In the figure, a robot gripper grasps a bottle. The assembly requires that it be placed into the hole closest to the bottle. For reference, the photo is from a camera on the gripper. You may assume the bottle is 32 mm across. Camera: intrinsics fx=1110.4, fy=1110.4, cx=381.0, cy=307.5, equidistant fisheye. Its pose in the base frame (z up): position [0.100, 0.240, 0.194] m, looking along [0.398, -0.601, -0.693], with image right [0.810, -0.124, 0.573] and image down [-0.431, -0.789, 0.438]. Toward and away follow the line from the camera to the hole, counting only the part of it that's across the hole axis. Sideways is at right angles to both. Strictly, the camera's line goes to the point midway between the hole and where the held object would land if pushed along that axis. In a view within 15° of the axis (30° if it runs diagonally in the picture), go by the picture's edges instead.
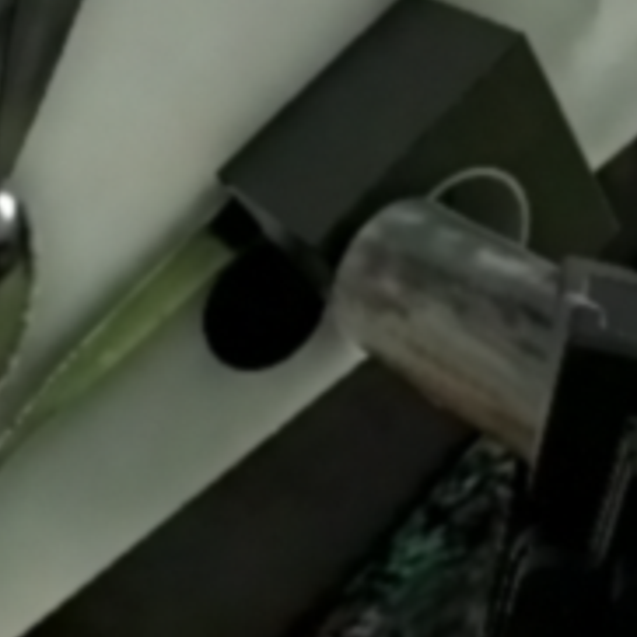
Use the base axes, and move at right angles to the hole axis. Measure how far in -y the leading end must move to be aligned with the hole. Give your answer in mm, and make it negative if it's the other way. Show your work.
Move down in the image ≈ -11.9 mm, along [-0.79, -0.62, 0.00]
Move away from the camera ≈ 15.2 mm, along [0.62, -0.79, 0.00]
y: -11.9 × -0.62 + 15.2 × -0.79 = -4.6 mm
So: 4.6
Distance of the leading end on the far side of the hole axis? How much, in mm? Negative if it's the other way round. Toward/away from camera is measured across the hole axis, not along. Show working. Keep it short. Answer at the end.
Leading end at (395, 274), hole at (464, 248)
Gap along the axis ≈ 2.6 mm
Pushed straight in, it lands at (388, 268)
Its miss has a component of 51.8 px toward the camera
Scale that way ≈ 3.4 px/mm
Offset = 51.8 / 3.4 = 15.2 mm
So: -15.2
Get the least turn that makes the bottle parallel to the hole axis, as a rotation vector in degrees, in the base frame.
[-2, -6, 0]
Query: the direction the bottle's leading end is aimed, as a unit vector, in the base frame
[-0.11, 0.04, -0.99]
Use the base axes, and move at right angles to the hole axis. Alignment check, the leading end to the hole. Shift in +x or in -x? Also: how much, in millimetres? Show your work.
Move down in the image ≈ -11.9 mm, along [-0.79, -0.62, 0.00]
Move away from the camera ≈ 15.2 mm, along [0.62, -0.79, 0.00]
x: -11.9 × -0.79 + 15.2 × 0.62 = 18.8 mm
So: +x, 18.8 mm
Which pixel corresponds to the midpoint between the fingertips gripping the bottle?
(578, 349)
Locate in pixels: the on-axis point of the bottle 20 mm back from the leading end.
(468, 317)
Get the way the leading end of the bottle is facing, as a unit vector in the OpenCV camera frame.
[-0.66, -0.42, 0.63]
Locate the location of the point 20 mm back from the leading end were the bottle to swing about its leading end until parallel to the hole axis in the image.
(459, 319)
